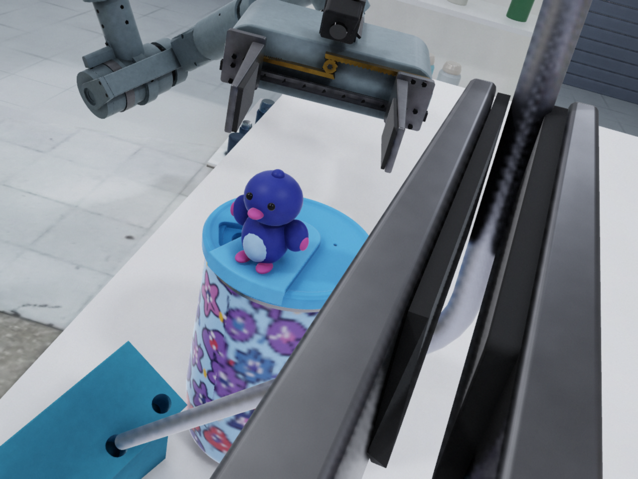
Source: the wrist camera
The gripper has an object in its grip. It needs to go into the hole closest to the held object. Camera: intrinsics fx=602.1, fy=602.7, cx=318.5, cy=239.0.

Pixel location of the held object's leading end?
(122, 441)

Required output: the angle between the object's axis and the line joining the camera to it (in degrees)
24

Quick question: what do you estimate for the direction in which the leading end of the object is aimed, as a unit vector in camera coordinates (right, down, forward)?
[-0.63, 0.40, 0.67]

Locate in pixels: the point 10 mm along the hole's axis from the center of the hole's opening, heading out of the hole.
(121, 442)

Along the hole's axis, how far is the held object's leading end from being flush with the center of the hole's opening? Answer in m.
Hard to tell when looking along the axis: roughly 0.017 to 0.045 m. A look from the side would settle it.

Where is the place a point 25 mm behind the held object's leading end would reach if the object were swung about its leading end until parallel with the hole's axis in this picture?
(135, 431)

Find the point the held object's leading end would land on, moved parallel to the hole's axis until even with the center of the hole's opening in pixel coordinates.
(111, 450)

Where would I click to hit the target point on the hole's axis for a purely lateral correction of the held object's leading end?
(128, 436)

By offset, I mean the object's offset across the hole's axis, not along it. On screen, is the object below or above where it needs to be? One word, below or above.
below

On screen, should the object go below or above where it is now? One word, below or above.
above

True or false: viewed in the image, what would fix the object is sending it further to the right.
True

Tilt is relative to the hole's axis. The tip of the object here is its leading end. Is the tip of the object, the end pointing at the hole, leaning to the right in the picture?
No

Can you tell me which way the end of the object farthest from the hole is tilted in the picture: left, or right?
Right

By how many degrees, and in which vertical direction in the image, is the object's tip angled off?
3° down

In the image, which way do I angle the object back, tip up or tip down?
Tip up
